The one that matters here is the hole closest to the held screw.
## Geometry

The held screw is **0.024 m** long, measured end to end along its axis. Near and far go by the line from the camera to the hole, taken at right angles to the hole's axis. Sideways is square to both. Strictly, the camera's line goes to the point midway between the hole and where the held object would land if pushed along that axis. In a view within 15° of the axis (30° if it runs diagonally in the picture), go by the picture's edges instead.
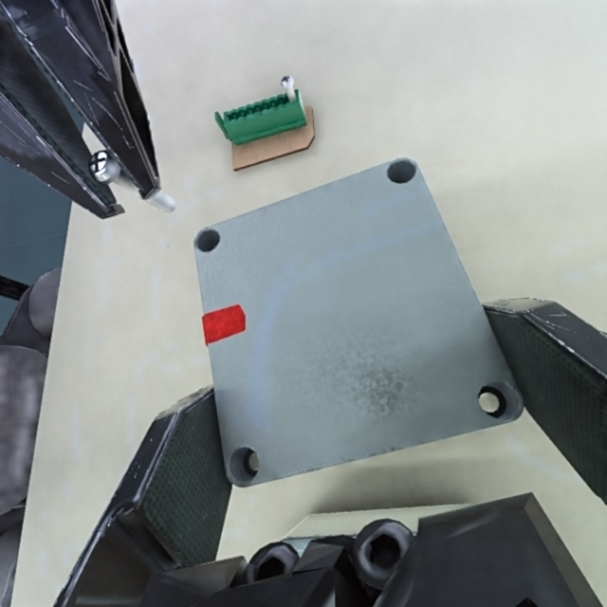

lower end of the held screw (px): (170, 206)
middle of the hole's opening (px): (207, 240)
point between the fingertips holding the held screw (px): (134, 206)
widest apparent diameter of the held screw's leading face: 16 px
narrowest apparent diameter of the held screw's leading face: 13 px
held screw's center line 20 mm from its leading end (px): (111, 171)
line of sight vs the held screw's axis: 43°
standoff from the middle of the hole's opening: 20.6 mm
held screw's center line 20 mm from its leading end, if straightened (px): (116, 157)
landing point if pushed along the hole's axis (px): (208, 241)
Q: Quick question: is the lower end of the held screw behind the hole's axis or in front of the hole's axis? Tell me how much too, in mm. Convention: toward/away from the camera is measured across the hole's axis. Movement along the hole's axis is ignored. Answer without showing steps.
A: in front, 0.5 mm
